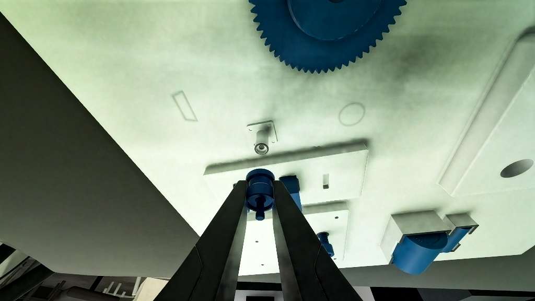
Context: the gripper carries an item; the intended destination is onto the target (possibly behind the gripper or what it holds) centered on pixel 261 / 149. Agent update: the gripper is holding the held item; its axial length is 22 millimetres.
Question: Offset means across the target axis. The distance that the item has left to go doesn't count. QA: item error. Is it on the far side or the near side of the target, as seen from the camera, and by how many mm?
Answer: Far side, 3.4 mm

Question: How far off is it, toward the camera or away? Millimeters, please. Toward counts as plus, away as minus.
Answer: -3.4 mm
